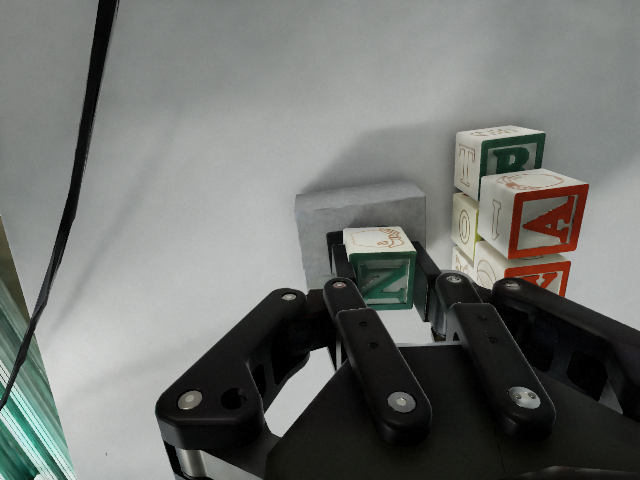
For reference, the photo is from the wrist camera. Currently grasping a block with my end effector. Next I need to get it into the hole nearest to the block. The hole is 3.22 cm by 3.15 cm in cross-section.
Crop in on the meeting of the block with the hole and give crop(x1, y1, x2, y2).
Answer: crop(280, 160, 450, 330)
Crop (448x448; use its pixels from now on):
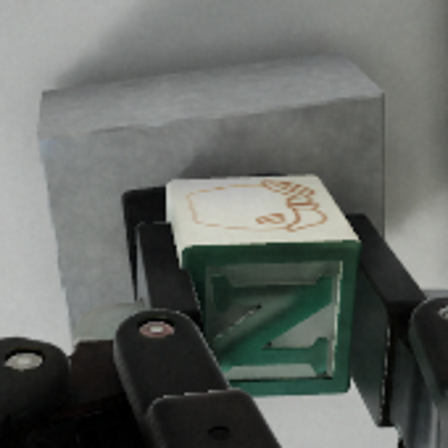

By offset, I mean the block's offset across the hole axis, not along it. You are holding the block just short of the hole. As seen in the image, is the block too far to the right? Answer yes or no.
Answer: Yes

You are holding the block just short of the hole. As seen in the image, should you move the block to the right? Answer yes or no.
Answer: No

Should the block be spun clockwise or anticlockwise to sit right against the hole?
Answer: anticlockwise

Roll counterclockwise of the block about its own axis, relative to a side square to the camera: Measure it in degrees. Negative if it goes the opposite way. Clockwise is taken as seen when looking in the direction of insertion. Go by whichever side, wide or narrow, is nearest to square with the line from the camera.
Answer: -19.5
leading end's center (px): [240, 246]
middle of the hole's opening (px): [209, 255]
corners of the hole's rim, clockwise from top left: [120, 191], [284, 170], [291, 315], [139, 334]
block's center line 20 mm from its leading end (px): [258, 295]
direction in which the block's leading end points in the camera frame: [-0.03, -0.40, 0.92]
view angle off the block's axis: 27.7°
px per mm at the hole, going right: 5.1
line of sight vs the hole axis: 27.8°
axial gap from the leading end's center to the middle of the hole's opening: 0.0003 m
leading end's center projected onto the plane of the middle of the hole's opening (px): [240, 245]
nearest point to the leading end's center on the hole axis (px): [209, 256]
